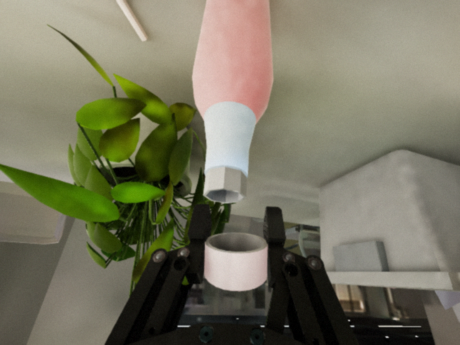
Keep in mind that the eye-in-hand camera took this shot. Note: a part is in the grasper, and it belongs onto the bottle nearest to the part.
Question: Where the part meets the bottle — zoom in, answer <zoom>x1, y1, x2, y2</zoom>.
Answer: <zoom>150, 150, 330, 330</zoom>
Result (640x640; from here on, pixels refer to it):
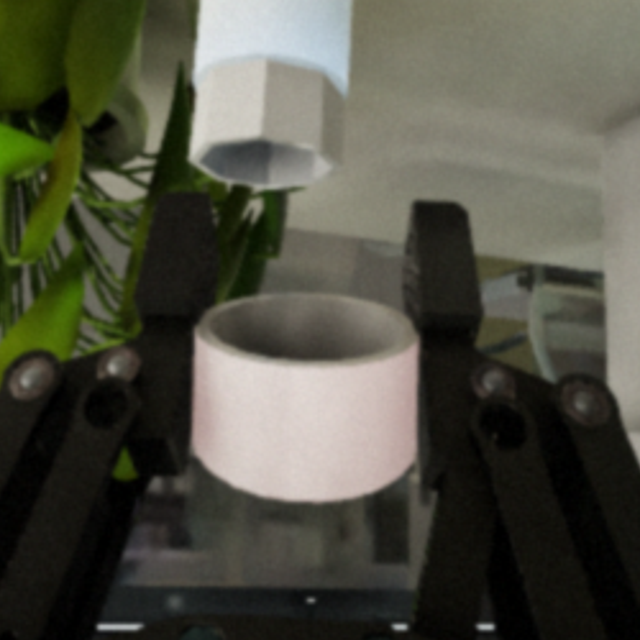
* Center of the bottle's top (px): (265, 164)
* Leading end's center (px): (306, 324)
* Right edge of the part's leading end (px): (418, 327)
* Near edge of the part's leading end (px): (311, 367)
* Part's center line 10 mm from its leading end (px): (305, 399)
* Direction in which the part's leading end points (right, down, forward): [0.02, -1.00, 0.00]
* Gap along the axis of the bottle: 25.6 mm
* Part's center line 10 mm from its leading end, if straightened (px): (303, 405)
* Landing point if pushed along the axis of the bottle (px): (313, 147)
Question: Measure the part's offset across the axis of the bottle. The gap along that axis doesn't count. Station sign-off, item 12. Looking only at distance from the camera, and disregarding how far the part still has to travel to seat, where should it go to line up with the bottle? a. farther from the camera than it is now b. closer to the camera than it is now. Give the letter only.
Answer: a
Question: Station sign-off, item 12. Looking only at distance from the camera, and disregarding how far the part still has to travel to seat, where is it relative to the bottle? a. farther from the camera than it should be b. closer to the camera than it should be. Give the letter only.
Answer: b
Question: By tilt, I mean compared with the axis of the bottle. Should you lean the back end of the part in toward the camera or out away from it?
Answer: toward
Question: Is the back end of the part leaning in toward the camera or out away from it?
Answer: away
